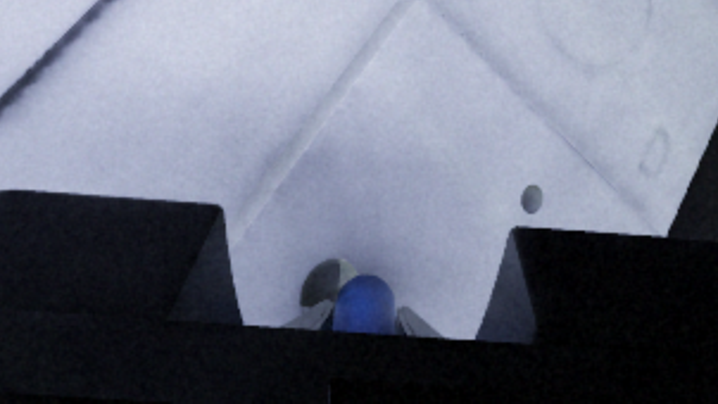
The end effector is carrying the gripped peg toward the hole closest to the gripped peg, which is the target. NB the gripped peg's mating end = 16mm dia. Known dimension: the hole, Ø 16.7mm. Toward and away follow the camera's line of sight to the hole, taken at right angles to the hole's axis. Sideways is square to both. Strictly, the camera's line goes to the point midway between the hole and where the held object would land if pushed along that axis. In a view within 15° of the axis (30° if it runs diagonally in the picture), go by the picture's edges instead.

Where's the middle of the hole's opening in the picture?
x=330, y=292

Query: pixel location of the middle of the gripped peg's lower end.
x=365, y=305

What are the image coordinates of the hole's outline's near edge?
x=309, y=273

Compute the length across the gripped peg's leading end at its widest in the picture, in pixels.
64 px

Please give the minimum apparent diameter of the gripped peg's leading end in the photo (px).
59 px

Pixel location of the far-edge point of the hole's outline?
x=351, y=310

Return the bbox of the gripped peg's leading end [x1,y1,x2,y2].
[335, 274, 395, 338]

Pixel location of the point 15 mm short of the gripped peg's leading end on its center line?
x=363, y=327

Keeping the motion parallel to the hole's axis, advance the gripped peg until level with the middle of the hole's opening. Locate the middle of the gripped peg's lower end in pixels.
x=354, y=296

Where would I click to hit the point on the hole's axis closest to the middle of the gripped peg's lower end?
x=341, y=301

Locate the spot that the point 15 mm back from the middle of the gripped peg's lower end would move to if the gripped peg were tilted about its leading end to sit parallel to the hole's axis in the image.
x=391, y=327

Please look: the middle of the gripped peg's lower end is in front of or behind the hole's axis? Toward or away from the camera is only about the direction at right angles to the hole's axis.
behind

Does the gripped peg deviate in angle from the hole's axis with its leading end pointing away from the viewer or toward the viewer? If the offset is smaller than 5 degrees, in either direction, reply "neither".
away

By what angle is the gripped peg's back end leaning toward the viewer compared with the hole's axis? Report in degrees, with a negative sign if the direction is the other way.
22

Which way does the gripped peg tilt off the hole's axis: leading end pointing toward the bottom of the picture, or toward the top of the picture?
up

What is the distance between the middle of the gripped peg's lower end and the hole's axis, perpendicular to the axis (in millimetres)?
7.5 mm
